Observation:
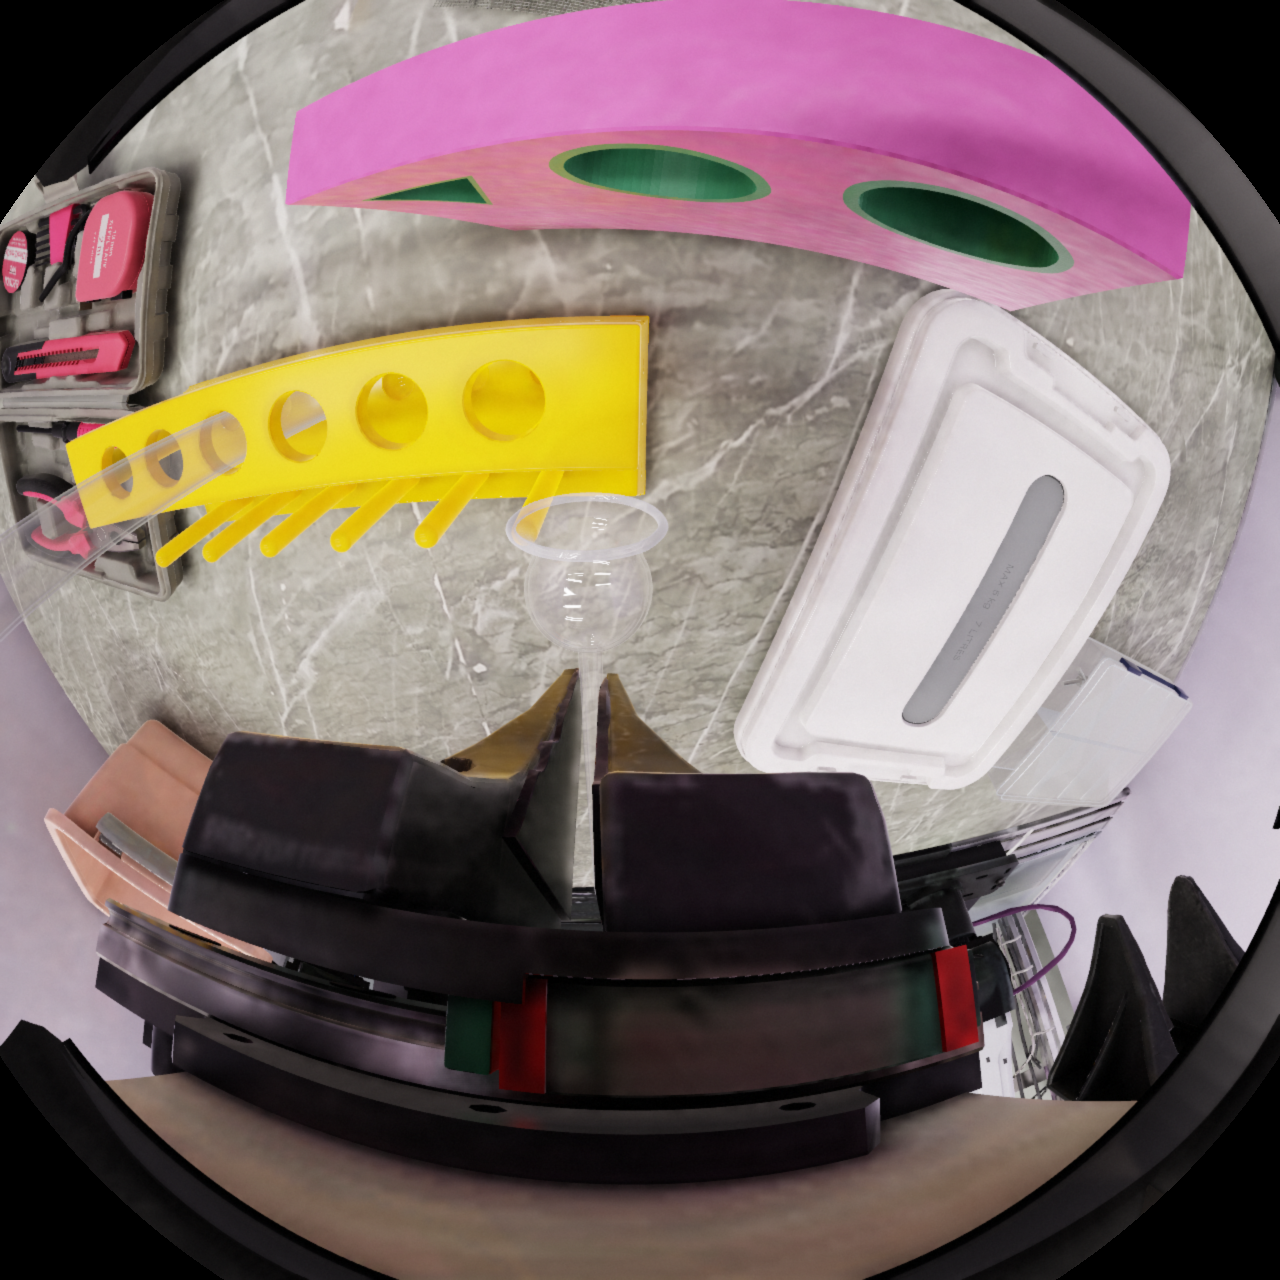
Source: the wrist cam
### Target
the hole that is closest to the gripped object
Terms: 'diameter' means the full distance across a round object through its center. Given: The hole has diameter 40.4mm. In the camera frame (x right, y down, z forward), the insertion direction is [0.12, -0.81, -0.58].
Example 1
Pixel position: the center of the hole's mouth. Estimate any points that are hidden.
x=660, y=176
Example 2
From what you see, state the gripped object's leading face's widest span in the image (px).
164
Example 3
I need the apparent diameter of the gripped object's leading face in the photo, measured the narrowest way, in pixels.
62
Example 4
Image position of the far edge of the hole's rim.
x=655, y=195
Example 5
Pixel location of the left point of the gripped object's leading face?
x=506, y=518
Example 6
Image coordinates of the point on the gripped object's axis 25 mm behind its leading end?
x=589, y=611
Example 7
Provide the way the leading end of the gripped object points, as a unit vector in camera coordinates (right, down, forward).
[0.03, -0.81, -0.58]
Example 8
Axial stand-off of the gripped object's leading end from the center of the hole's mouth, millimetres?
79.0 mm
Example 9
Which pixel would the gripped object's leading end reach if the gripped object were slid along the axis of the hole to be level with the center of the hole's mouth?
x=627, y=159
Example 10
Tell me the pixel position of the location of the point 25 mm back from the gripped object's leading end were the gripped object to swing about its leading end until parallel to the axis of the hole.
x=580, y=610
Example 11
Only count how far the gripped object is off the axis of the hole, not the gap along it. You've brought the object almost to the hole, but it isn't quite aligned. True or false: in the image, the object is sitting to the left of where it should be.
True
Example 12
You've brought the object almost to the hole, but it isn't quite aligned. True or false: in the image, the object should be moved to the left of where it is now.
False
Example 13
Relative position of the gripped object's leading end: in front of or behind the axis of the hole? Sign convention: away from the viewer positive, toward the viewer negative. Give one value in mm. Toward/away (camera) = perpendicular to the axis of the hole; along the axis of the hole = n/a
-10.8
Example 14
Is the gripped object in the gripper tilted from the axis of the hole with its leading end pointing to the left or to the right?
left
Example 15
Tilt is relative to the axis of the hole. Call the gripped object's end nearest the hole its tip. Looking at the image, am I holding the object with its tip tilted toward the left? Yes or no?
Yes
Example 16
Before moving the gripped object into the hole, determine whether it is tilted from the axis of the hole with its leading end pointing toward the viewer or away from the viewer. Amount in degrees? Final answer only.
0°
